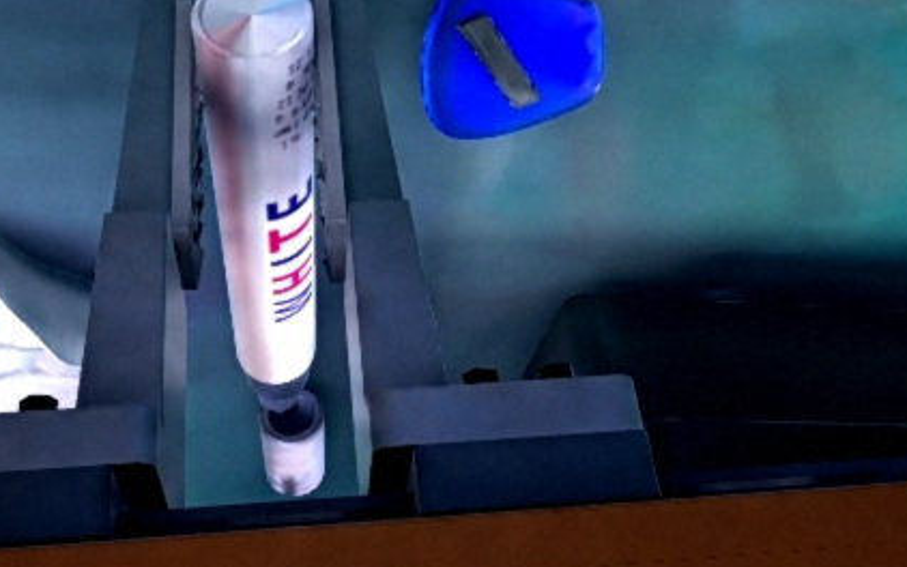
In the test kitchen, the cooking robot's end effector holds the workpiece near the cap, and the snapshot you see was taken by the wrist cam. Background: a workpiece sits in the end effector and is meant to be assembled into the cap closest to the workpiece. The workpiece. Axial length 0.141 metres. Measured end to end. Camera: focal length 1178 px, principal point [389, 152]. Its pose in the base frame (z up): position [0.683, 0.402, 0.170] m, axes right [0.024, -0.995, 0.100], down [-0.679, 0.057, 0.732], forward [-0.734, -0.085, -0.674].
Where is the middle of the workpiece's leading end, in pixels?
[280, 409]

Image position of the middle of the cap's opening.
[291, 414]

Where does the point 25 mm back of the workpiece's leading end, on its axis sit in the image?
[277, 366]

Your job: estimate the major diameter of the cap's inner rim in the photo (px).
48

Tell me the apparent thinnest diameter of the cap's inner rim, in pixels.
42

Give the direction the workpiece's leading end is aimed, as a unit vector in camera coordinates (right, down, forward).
[-0.05, 0.56, 0.83]

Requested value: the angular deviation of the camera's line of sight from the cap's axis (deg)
30

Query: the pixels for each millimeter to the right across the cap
4.2

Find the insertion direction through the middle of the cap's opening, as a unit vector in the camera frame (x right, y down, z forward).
[-0.02, 0.68, 0.73]

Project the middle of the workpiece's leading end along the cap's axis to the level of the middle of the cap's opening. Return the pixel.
[281, 424]

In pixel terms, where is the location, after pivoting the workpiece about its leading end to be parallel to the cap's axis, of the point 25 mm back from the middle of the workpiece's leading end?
[275, 349]

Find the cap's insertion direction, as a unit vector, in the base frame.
[-1.00, 0.00, 0.00]

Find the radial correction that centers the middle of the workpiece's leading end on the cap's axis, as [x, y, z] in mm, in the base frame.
[0.0, -2.4, -2.5]

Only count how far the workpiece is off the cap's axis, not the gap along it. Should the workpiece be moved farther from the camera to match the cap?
Yes

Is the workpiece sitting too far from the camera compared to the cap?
No

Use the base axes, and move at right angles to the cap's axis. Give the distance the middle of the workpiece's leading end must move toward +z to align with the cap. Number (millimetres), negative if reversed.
-3

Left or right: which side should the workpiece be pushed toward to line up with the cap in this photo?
right

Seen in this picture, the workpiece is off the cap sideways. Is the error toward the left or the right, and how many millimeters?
Toward the left, 2 mm

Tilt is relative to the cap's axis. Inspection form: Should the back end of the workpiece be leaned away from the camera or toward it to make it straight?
The back end should be leaned 9° away from the camera.
